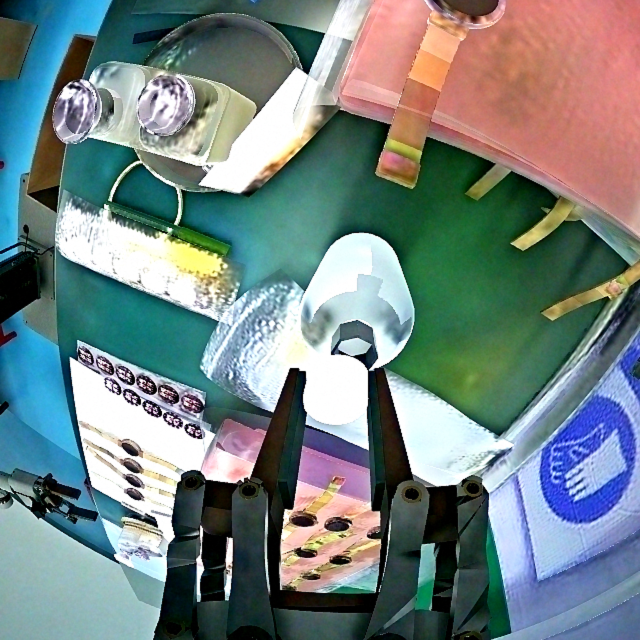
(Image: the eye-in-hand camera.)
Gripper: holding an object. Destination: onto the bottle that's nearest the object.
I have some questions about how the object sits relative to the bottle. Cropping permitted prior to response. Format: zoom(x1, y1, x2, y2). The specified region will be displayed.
zoom(290, 320, 420, 450)
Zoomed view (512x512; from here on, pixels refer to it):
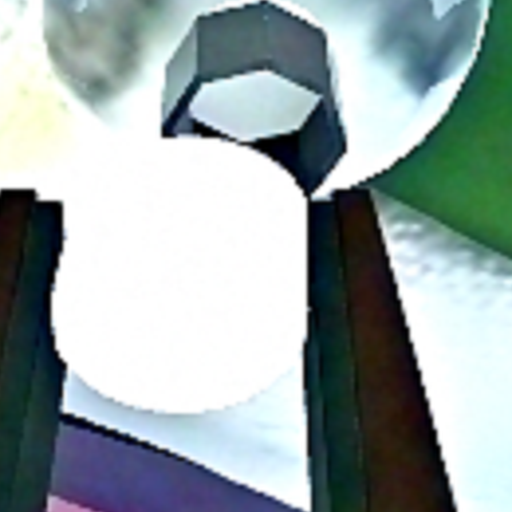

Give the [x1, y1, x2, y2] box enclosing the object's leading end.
[73, 136, 309, 305]

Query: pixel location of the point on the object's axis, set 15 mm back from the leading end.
(186, 321)

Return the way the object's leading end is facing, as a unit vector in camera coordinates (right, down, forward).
[0.07, -0.57, 0.82]

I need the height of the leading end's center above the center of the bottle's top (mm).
12.5 mm

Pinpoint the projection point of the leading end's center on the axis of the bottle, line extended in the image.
(256, 200)

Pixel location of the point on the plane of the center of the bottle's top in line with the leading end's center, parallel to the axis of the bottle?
(193, 165)

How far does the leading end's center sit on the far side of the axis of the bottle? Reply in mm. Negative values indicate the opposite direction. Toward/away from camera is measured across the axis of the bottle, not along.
4.0

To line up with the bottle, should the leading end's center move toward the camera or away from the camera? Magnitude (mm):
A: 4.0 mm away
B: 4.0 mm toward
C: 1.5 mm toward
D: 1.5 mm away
B

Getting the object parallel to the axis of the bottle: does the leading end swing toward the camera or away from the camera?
Away

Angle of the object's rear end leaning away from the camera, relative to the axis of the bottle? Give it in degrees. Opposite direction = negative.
7

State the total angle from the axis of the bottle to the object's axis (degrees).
7 degrees
